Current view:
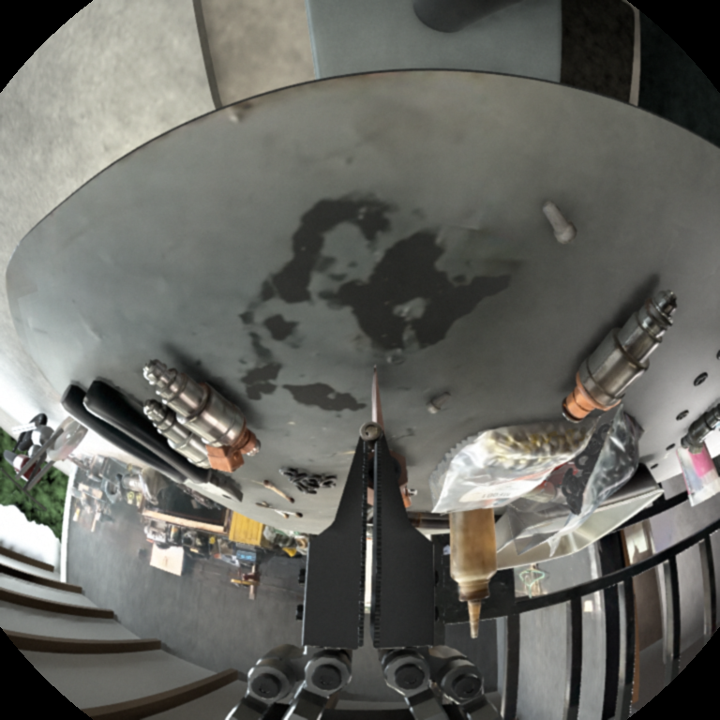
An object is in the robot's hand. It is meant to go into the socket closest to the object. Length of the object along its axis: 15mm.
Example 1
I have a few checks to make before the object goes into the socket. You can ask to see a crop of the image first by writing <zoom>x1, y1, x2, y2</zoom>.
<zoom>300, 380, 430, 510</zoom>
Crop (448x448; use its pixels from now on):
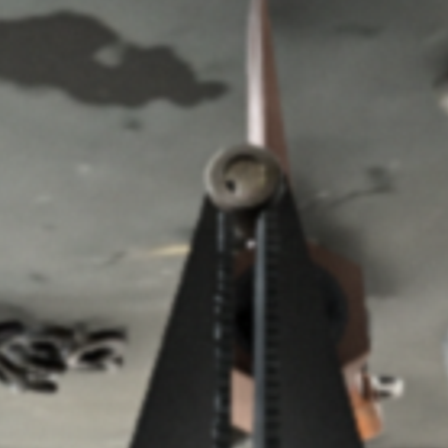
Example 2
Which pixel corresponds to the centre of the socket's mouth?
[287, 310]
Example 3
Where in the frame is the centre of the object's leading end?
[258, 227]
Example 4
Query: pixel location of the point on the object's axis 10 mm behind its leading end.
[249, 194]
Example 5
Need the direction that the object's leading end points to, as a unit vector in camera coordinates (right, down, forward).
[0.12, 0.53, 0.84]
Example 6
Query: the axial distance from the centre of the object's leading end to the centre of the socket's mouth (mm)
1
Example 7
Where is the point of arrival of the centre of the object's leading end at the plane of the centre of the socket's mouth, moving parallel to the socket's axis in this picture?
[257, 232]
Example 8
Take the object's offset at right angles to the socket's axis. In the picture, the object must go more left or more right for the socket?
More right
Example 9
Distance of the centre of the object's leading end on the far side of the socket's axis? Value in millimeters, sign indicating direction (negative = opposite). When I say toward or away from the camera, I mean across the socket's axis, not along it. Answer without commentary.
+7
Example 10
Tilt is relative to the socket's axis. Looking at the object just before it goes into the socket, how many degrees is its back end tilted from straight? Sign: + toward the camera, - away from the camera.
+10°
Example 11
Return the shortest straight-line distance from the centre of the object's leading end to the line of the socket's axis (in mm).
8
